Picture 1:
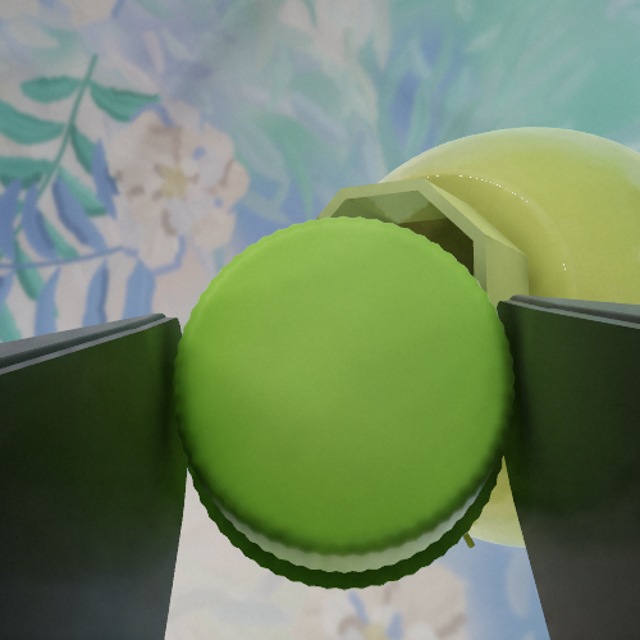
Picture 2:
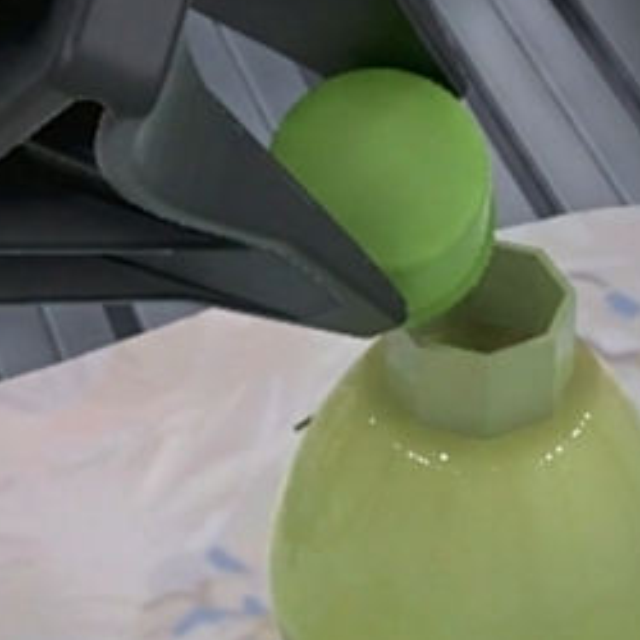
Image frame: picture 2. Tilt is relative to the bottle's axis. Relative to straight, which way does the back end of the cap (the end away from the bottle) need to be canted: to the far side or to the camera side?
Far side
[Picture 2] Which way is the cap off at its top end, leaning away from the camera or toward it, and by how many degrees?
Toward the camera, 28.3°
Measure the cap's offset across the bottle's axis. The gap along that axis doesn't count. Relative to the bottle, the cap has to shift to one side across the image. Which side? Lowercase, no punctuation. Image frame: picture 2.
right
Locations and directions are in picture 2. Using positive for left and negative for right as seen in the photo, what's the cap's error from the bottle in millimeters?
+14.3 mm
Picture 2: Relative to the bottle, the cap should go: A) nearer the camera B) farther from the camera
A
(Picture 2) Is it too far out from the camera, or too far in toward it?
Too far out from the camera, 4.5 mm.
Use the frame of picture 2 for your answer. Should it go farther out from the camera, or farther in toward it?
Farther in toward the camera, 4.5 mm.
